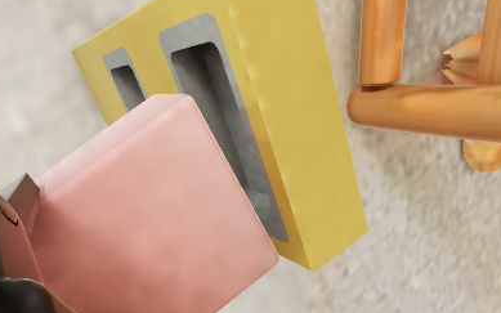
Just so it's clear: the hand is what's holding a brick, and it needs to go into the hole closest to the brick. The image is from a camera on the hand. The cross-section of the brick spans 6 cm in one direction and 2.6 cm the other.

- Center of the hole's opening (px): (222, 138)
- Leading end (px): (221, 176)
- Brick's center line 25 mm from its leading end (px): (155, 225)
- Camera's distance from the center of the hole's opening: 13.8 cm
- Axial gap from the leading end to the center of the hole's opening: 14 mm
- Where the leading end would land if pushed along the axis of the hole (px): (256, 154)
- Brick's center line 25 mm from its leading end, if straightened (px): (153, 218)
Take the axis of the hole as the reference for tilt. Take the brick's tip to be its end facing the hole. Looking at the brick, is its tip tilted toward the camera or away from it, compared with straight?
toward
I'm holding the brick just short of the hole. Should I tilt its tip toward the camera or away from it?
Away from the camera.
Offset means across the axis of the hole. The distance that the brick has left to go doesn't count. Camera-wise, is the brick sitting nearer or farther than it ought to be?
nearer
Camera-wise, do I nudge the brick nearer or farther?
farther
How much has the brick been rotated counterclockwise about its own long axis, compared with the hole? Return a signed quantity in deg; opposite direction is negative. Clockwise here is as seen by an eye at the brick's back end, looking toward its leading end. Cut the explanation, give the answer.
1.0
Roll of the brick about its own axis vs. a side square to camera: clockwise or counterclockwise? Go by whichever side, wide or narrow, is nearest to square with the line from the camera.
Clockwise
